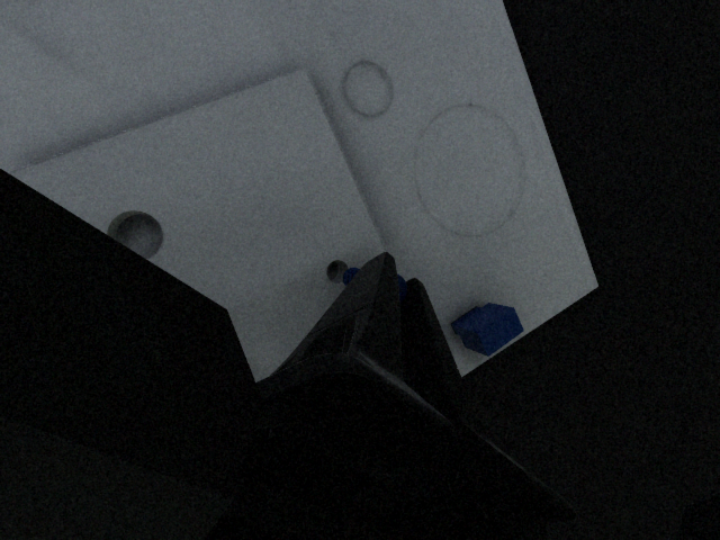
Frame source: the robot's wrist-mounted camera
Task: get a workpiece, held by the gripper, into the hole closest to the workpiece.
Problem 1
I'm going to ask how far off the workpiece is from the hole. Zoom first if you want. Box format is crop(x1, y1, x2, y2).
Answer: crop(260, 230, 380, 350)
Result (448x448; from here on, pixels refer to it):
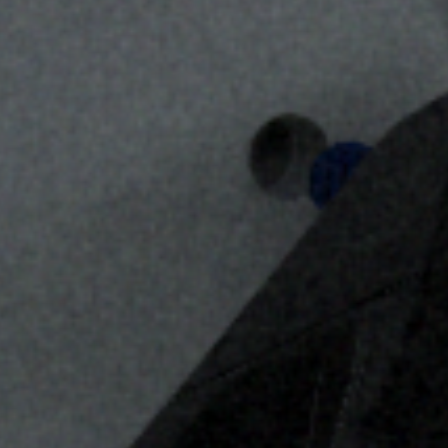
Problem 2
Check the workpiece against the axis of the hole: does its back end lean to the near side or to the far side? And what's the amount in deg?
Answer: Unclear from this view: probably between 2° to the far side and 46° to the far side. I'd look again from closer, or from another side.
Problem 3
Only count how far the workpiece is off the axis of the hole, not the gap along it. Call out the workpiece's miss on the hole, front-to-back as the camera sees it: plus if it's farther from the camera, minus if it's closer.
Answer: +5 mm
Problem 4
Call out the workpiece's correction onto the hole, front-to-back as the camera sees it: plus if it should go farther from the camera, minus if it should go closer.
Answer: -5 mm
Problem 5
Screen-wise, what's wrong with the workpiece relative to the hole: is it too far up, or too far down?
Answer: It's too far down on the screen.
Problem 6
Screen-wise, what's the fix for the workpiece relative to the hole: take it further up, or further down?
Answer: Take it further up on the screen.
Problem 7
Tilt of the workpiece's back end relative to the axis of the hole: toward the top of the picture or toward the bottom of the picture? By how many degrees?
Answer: Hard to tell from this view: probably between 22° up and 23° down. I'd look again from closer, or from another side.
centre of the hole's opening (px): (290, 157)
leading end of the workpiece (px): (341, 178)
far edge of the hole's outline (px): (329, 165)
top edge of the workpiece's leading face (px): (350, 140)
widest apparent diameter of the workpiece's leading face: 78 px
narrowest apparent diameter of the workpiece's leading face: 66 px
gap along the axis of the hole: 5 mm
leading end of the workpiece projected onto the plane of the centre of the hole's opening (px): (328, 175)
